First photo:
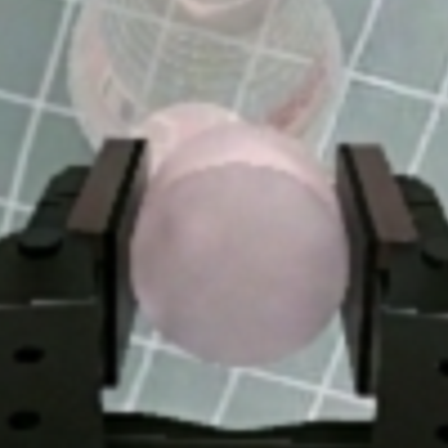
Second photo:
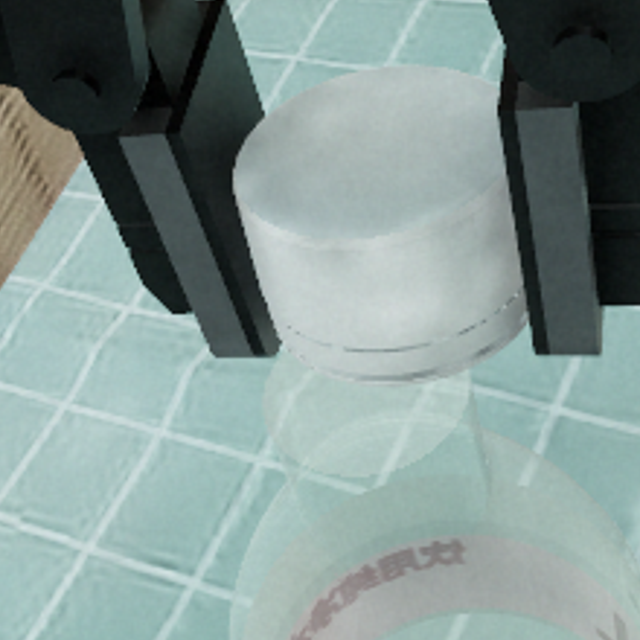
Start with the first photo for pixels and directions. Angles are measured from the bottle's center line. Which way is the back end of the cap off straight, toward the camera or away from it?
Toward the camera, by 6°.

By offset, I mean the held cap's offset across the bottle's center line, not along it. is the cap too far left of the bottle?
no

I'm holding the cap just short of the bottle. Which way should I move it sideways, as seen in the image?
Left.

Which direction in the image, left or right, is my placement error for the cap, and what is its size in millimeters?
Right, 8.0 mm
